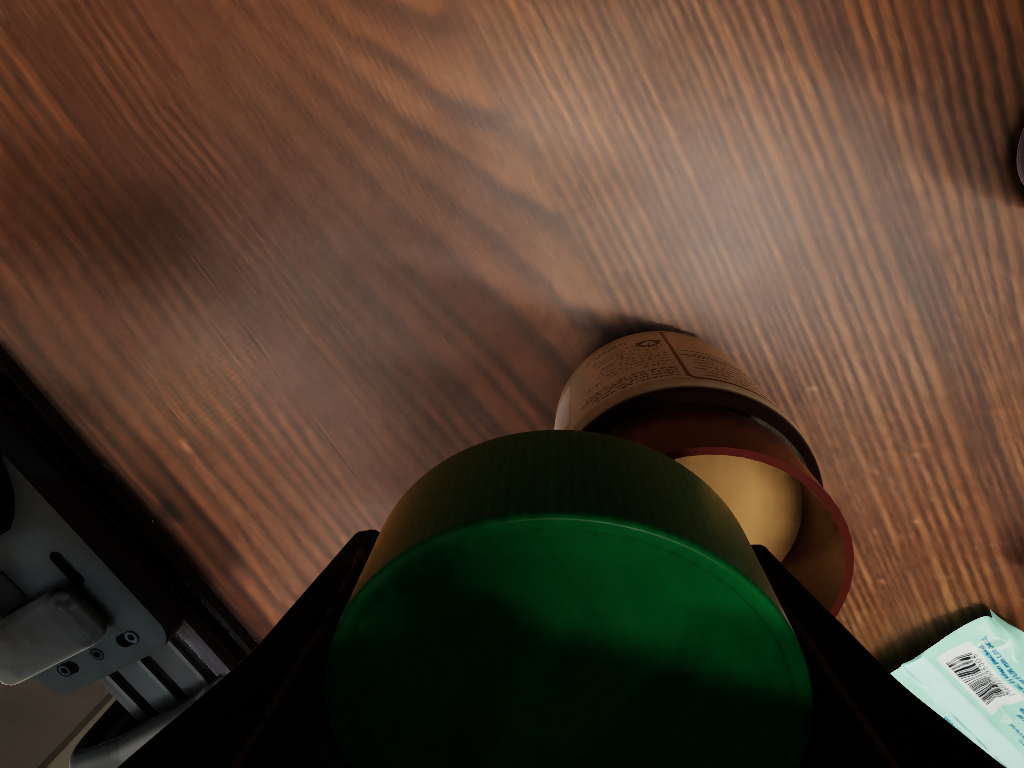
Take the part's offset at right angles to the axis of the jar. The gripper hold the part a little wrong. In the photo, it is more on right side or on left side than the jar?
Left side

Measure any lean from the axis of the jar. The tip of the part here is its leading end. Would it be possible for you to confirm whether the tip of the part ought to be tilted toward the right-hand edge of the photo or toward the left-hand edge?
It ought to be tilted toward the right-hand edge.

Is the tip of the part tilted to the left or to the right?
The tip is tilted to the left.

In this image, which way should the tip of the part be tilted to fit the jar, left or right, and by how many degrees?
Right, 2 degrees

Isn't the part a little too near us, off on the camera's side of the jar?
Yes
